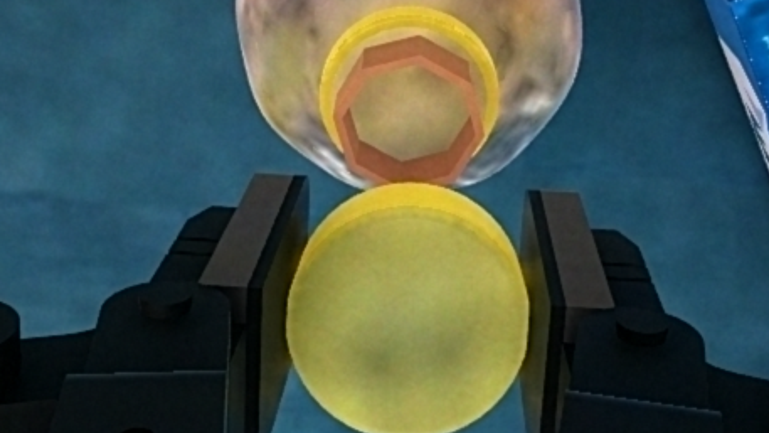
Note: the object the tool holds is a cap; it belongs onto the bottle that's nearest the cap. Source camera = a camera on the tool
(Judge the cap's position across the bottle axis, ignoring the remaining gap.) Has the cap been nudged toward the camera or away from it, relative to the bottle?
Away from it

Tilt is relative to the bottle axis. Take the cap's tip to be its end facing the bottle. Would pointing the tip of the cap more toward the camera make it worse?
No

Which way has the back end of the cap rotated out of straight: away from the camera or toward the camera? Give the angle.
Toward the camera, 13°
